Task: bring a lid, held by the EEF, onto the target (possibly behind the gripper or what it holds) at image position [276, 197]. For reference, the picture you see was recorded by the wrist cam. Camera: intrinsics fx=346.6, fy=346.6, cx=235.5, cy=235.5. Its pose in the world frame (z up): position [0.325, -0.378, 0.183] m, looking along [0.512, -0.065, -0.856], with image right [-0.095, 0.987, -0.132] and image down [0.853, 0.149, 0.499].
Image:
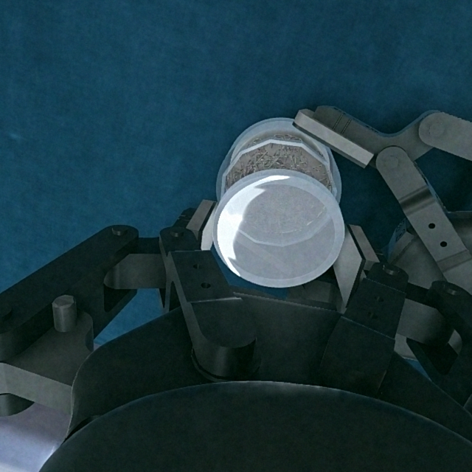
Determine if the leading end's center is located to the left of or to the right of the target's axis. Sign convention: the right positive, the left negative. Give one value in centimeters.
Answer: 0.10
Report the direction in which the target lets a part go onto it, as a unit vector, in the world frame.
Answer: [0.00, 0.00, -1.00]
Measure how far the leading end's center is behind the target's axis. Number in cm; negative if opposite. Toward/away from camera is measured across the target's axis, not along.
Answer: 1.46
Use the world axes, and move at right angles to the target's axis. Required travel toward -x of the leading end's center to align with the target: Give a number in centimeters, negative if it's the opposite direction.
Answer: 1.44
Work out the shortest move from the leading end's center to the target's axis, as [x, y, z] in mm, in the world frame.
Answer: [-14.4, -2.4, 0.0]
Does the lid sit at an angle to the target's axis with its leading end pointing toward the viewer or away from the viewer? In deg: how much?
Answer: 1 degree toward
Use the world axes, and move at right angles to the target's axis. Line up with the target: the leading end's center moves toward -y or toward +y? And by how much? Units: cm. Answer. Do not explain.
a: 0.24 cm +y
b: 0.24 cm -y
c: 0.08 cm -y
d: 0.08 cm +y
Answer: b
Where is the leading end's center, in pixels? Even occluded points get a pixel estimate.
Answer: (277, 229)
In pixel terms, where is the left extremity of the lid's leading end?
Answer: (214, 225)
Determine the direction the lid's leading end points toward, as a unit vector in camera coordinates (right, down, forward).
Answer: [0.13, -0.52, 0.84]
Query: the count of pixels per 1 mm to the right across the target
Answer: 2.2
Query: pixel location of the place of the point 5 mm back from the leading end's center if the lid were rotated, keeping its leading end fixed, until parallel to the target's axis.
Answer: (276, 234)
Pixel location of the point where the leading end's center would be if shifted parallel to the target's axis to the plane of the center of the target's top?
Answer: (277, 225)
